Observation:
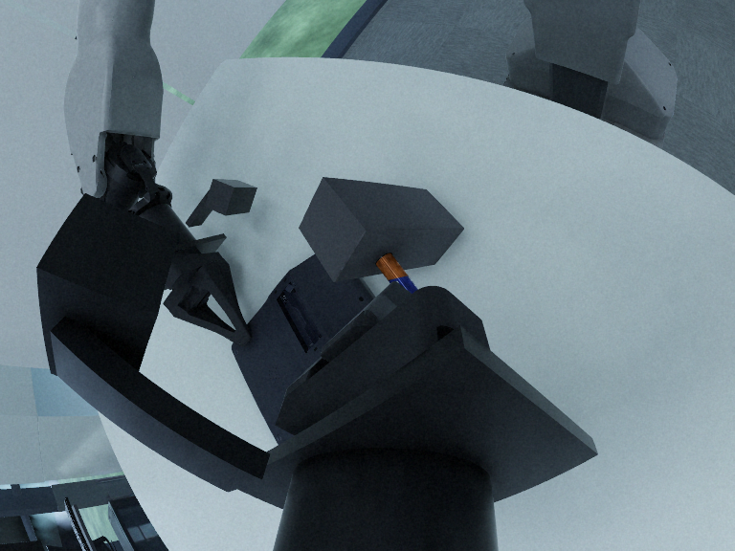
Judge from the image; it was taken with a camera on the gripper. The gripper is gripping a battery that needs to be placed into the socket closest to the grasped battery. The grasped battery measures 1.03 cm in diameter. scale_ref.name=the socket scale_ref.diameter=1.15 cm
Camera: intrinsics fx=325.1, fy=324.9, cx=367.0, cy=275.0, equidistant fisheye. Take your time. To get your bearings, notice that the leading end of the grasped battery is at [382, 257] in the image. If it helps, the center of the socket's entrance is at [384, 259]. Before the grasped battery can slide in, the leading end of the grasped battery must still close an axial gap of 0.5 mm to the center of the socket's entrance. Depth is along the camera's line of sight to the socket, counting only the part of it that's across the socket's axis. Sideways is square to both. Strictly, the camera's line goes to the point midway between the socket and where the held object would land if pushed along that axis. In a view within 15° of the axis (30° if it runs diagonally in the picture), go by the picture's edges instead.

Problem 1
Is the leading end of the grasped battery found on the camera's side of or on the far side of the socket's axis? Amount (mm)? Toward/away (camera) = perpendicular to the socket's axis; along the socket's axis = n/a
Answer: 5.3 mm to the camera's side
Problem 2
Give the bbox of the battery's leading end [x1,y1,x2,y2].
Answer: [374, 251, 389, 263]
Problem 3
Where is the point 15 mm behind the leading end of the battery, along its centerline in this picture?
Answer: [398, 278]
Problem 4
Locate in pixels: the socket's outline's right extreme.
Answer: [392, 253]
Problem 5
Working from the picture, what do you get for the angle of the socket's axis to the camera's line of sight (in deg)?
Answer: 65
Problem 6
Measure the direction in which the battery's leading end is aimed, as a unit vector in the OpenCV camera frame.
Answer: [-0.58, -0.78, 0.24]
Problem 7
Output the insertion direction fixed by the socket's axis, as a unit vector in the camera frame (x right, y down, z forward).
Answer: [-0.53, -0.74, 0.42]
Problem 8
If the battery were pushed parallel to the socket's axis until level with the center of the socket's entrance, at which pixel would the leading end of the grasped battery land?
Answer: [381, 256]
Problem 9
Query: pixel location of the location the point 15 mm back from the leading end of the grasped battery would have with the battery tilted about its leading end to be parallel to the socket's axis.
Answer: [397, 277]
